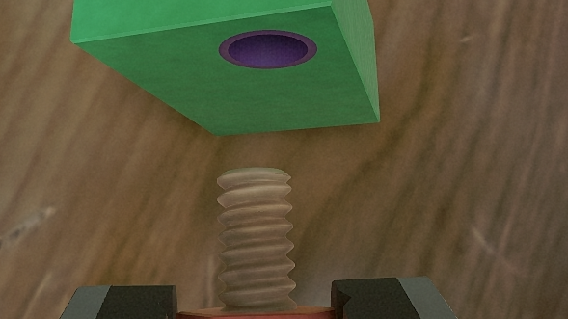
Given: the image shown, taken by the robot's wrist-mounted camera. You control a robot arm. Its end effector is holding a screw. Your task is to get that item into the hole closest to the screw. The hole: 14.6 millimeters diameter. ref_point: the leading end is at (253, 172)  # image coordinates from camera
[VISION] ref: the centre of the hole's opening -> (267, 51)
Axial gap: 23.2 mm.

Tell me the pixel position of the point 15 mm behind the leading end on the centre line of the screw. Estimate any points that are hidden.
(256, 266)
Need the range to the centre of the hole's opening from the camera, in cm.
10.4 cm
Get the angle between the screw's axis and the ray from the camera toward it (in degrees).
79.9
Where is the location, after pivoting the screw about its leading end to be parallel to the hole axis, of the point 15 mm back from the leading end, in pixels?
(253, 266)
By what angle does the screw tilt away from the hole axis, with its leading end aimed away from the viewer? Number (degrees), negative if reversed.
-0.7
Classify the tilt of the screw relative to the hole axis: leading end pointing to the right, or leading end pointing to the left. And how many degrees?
1.5° left
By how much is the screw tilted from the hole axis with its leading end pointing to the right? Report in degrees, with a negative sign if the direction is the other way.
-1.5
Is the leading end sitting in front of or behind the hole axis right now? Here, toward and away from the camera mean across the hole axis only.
In front
